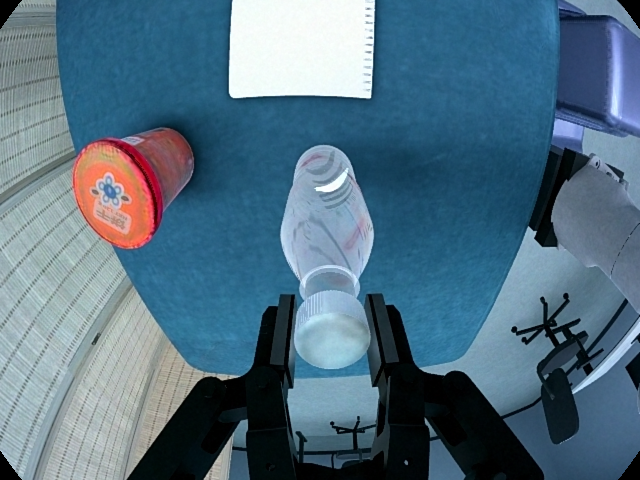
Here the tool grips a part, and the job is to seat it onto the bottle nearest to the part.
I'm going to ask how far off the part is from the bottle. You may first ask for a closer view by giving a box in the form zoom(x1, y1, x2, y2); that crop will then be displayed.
zoom(240, 230, 410, 400)
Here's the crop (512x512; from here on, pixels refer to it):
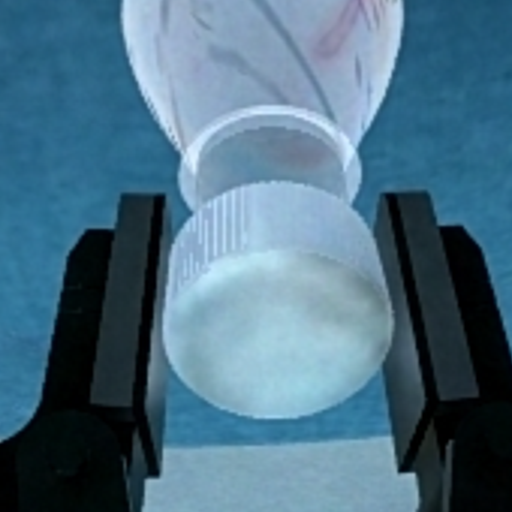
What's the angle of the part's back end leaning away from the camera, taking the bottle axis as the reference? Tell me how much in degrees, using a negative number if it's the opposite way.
-16
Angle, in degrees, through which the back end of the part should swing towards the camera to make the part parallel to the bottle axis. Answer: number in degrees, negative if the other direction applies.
-16
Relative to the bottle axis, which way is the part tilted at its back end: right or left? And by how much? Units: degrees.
right, 1 degree
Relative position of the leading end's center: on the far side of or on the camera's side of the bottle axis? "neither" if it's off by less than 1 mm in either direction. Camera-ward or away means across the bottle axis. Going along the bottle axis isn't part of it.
neither
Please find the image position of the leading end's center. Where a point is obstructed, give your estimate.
(273, 271)
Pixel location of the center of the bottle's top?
(270, 182)
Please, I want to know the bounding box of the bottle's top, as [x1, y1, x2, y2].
[178, 113, 361, 242]
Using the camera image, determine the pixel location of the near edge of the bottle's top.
(266, 112)
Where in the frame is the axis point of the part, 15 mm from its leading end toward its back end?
(278, 330)
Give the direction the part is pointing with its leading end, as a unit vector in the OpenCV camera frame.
[-0.01, -0.30, 0.95]
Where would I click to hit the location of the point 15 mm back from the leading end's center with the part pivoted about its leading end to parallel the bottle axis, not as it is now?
(277, 350)
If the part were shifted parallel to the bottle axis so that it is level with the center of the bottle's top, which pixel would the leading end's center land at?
(269, 182)
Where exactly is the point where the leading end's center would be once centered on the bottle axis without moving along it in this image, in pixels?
(274, 271)
